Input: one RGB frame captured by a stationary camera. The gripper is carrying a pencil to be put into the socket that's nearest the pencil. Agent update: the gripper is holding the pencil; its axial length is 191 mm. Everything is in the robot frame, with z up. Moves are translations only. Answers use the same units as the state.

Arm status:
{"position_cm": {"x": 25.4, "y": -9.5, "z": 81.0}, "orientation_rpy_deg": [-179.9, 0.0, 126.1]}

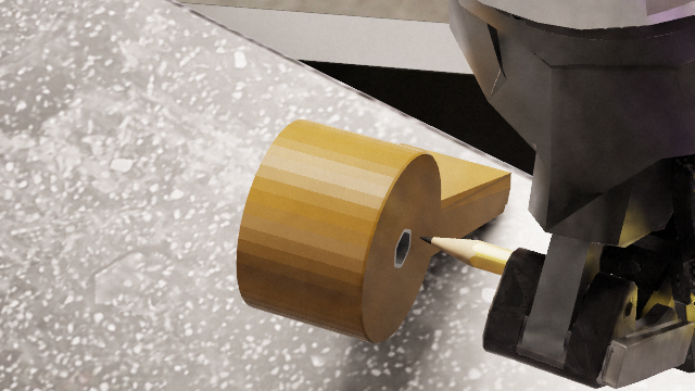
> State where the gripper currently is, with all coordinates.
{"x": 25.4, "y": -9.5, "z": 81.0}
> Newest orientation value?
[-179.9, 0.0, 126.1]
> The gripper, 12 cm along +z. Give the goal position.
{"x": 25.4, "y": -9.5, "z": 93.0}
